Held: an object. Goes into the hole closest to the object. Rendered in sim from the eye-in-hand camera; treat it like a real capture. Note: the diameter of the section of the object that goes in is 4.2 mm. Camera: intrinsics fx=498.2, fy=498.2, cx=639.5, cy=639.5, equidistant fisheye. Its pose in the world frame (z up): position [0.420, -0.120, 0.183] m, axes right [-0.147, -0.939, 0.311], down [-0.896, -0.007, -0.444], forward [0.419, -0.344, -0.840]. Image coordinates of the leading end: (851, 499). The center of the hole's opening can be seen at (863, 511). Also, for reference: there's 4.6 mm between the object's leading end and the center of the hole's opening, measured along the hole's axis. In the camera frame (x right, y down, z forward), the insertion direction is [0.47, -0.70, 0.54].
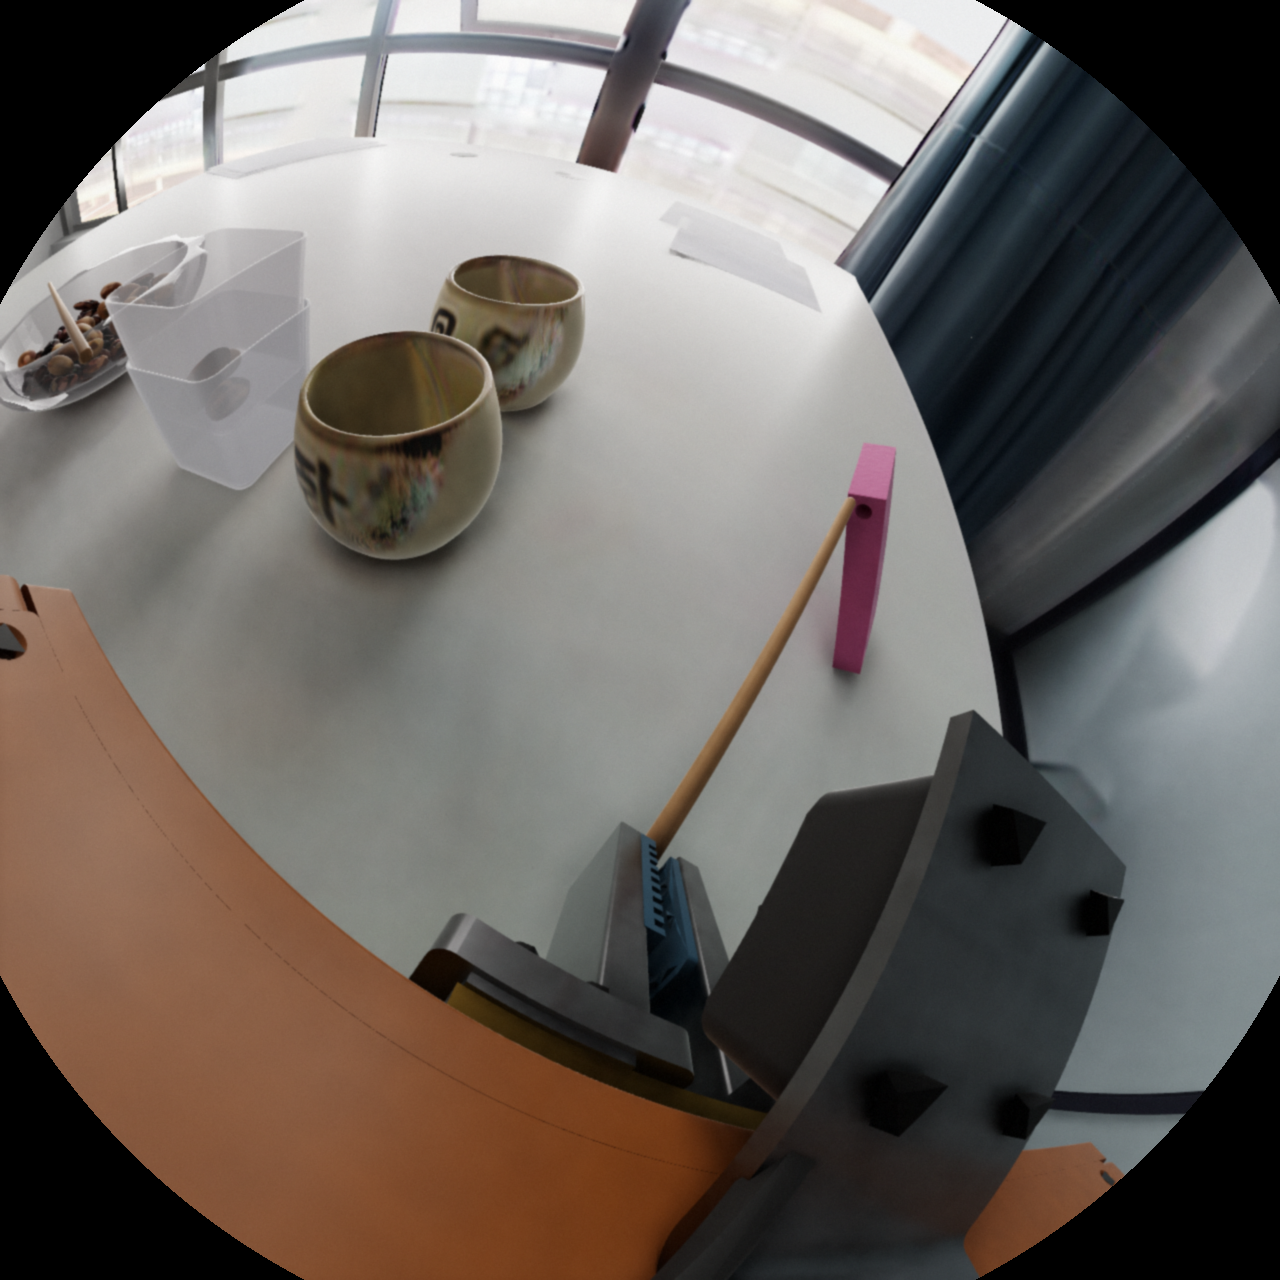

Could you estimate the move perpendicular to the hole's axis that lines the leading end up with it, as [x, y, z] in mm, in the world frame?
[-4.3, -5.4, -3.6]

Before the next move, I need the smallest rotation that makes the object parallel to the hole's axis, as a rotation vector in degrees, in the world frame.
[11, 13, 0]

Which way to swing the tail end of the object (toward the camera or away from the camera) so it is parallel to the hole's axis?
Toward

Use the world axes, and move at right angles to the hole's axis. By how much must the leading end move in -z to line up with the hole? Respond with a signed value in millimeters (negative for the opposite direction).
3.6

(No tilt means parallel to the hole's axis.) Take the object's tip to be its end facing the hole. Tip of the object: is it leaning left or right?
Right.

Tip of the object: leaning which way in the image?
Right

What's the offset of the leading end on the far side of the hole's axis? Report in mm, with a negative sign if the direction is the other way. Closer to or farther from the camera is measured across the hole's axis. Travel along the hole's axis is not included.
-6.1

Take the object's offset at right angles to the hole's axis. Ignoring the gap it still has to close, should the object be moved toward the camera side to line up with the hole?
No

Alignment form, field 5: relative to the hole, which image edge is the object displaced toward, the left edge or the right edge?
Left edge

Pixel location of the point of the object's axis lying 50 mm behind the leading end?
(789, 619)

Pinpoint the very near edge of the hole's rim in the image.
(865, 504)

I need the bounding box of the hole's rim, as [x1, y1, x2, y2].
[855, 504, 872, 519]

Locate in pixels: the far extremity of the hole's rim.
(861, 518)

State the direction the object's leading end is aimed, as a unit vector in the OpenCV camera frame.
[0.54, -0.79, 0.27]

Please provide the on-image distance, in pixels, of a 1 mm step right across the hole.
2.9

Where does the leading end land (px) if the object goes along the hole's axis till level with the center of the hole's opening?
(853, 492)

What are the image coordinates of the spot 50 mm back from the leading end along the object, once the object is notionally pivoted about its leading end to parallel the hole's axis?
(818, 598)

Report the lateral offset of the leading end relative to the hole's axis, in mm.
7.8 mm
